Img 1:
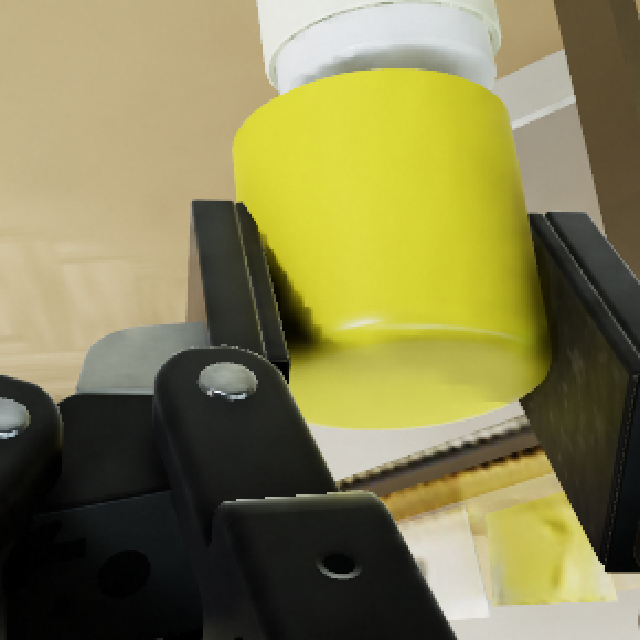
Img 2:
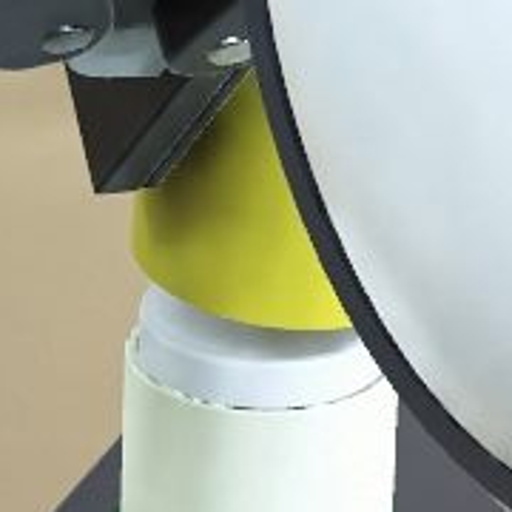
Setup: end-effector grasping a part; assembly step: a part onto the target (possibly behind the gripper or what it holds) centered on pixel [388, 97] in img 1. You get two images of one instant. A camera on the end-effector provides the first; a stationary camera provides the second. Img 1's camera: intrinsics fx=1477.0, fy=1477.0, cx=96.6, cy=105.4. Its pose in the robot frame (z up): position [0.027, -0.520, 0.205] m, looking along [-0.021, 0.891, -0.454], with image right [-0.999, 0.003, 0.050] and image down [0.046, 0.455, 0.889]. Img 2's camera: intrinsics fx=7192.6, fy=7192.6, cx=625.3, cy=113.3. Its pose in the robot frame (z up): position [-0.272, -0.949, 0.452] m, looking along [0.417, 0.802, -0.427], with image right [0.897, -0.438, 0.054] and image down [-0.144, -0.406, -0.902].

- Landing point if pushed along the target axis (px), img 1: [364, 101]

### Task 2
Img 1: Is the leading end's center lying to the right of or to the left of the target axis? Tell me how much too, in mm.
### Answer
2.8 mm left

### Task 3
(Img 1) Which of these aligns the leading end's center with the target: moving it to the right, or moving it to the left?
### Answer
Right

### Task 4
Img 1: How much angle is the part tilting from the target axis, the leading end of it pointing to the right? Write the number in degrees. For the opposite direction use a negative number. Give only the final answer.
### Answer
+1
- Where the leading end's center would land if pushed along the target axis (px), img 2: [285, 296]
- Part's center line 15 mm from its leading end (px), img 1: [385, 260]
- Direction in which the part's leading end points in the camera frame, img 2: [-0.11, 0.88, 0.47]
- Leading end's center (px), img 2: [287, 252]
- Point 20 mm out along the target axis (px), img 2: [270, 121]
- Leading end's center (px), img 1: [369, 140]
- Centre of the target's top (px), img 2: [263, 304]
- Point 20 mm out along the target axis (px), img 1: [414, 260]

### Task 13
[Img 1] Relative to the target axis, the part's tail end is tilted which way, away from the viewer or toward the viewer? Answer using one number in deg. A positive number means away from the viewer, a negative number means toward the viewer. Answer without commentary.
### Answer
-4

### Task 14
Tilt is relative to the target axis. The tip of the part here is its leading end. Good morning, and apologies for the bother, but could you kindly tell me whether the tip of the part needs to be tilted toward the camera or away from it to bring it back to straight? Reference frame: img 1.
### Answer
Toward
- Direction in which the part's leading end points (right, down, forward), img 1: [-0.02, -0.86, 0.51]

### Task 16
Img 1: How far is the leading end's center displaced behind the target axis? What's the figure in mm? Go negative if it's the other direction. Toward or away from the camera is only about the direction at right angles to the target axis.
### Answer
+0.2

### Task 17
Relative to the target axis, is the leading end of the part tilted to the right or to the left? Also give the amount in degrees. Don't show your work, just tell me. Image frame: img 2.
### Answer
3° left

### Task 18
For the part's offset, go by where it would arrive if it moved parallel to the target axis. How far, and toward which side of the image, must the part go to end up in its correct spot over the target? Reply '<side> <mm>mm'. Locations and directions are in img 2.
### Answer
left 2.1mm
